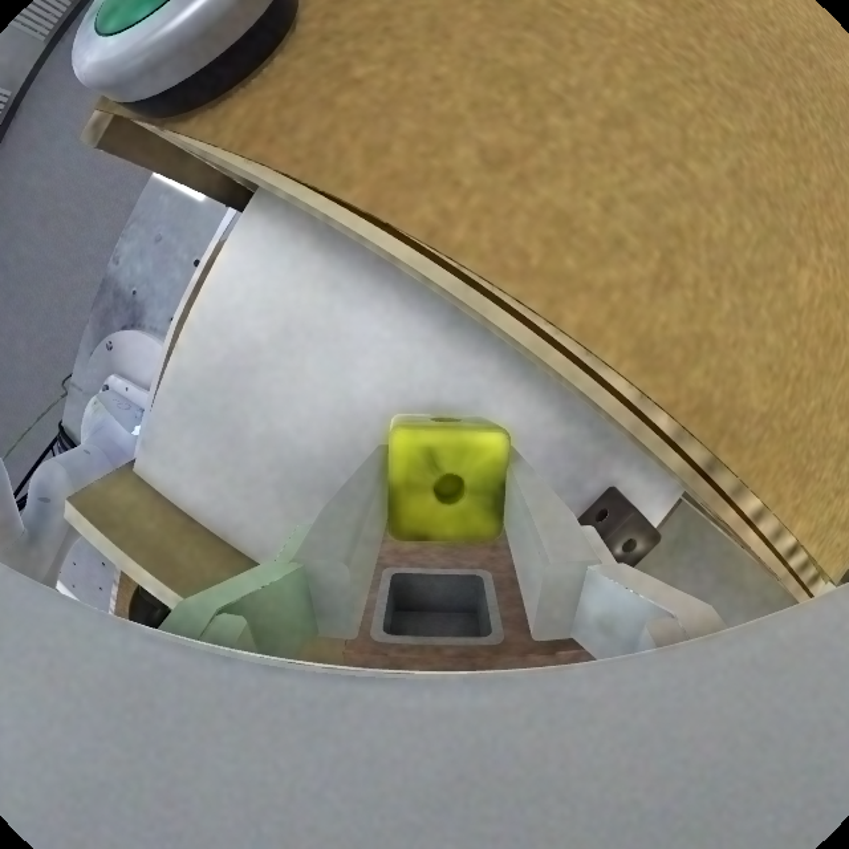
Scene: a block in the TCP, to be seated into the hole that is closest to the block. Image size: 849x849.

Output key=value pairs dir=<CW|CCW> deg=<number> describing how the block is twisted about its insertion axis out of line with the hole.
dir=CCW deg=5
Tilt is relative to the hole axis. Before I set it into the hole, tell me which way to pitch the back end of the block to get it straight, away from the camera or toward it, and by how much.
Toward the camera by 6°
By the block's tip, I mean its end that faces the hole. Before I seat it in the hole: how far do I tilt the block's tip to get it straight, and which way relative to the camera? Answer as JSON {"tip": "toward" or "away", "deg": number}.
{"tip": "away", "deg": 6}
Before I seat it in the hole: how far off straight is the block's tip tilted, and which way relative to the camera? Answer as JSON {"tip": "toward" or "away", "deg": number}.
{"tip": "toward", "deg": 6}
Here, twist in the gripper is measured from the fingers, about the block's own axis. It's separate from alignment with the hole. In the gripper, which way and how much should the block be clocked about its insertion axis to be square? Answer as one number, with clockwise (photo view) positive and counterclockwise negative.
6°
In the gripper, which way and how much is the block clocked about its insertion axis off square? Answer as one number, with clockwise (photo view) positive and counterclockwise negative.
-6°
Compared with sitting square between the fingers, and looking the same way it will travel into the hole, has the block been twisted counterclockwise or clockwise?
counterclockwise
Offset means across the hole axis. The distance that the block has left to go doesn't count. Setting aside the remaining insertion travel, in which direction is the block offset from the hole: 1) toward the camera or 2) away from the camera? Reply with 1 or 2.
2
